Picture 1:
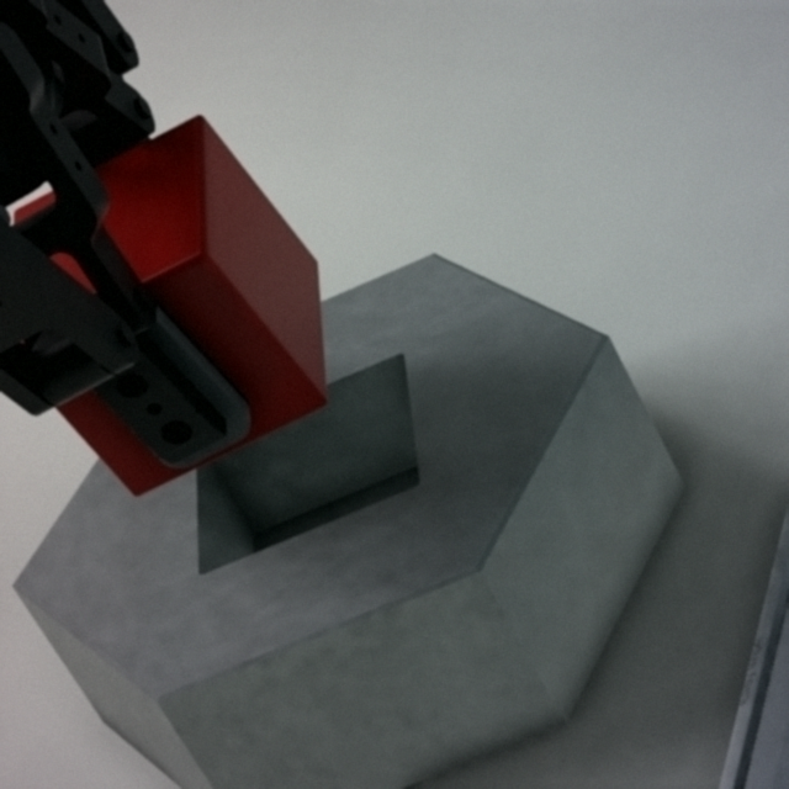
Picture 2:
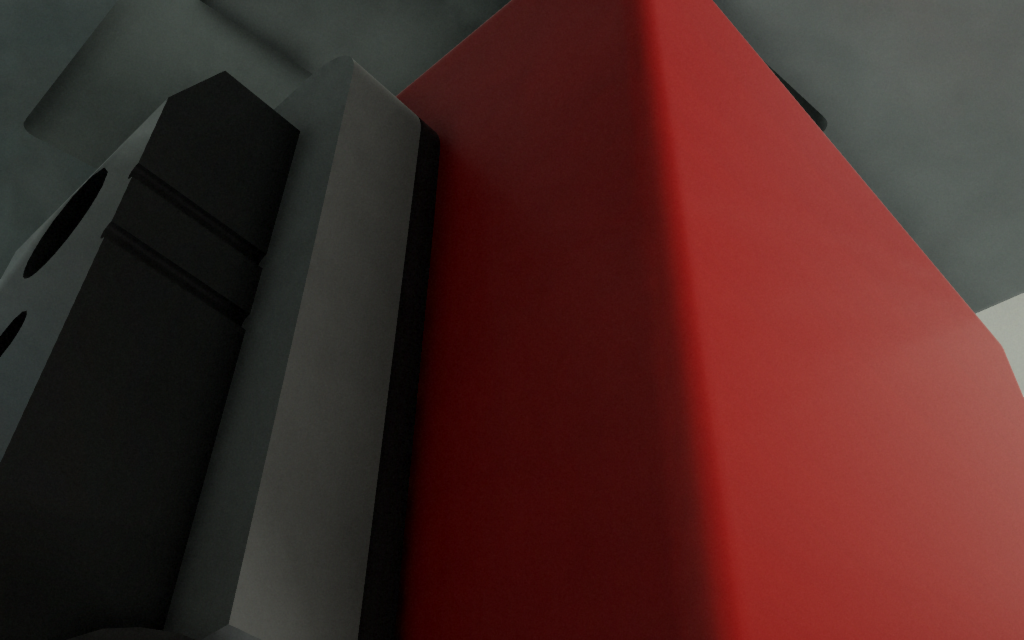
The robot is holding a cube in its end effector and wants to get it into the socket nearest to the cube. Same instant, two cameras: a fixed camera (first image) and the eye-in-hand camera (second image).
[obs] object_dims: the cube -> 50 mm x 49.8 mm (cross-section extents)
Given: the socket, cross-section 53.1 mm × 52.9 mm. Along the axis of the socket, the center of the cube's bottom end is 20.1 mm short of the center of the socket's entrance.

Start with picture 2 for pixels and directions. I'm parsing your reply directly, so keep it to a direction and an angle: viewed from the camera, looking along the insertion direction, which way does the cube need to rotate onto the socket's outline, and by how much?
counterclockwise 4°

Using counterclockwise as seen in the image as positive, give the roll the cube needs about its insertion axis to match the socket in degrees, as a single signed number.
4

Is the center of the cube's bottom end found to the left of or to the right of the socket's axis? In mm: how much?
right, 14.2 mm

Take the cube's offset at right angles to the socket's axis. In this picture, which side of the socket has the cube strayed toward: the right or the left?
It has strayed toward the right.

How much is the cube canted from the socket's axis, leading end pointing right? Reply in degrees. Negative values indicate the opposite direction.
1

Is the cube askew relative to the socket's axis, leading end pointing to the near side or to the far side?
far side

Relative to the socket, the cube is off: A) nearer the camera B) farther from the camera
B

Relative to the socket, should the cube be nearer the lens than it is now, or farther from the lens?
Nearer
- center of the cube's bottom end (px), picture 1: (229, 379)
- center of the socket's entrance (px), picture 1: (303, 461)
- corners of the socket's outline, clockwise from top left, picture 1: (195, 439), (403, 351), (420, 484), (198, 576)
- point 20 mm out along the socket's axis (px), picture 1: (264, 394)
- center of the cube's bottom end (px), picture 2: (576, 321)
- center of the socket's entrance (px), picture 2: (420, 127)
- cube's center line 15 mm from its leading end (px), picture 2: (579, 470)
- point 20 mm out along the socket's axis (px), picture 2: (403, 302)
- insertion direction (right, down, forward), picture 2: [0.02, -0.81, 0.58]
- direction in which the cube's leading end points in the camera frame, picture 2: [0.03, -0.71, 0.70]
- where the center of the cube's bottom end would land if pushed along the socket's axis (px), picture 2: (573, 145)
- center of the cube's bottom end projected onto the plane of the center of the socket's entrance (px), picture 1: (268, 446)

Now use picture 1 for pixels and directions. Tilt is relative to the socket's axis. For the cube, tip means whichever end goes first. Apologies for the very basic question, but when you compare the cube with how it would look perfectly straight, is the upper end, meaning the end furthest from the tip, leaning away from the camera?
No

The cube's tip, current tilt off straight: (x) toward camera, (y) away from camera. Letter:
y

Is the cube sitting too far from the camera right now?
Yes

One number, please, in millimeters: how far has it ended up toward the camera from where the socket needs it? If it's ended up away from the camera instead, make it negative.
-13.3 mm
